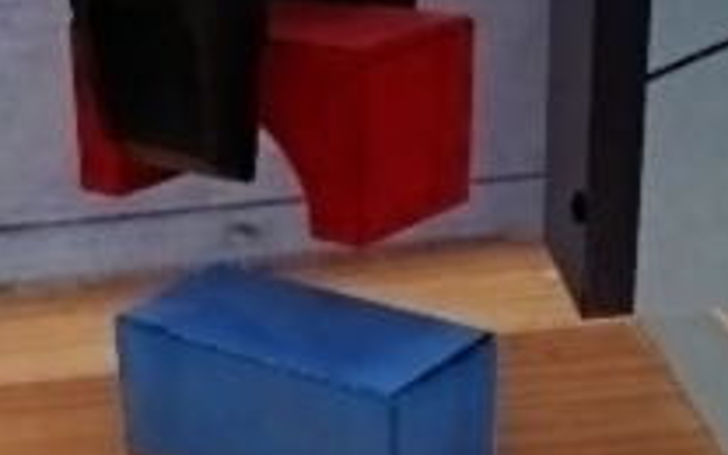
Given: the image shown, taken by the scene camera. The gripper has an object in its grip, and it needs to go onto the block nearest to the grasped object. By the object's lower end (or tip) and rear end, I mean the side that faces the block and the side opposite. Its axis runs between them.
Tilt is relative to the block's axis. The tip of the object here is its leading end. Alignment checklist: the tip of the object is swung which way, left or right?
left

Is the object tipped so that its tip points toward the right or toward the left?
Its tip points toward the left.

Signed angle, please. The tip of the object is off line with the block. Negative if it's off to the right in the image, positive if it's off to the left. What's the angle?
1.7°

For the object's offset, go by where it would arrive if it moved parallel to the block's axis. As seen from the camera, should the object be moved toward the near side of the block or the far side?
near

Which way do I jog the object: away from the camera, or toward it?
toward

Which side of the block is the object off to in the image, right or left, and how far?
Left, 3.8 mm

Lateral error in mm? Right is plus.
-3.8 mm

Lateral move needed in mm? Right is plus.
3.8 mm

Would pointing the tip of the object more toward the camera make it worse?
Yes

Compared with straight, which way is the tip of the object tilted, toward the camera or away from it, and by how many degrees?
Toward the camera, 3.5°
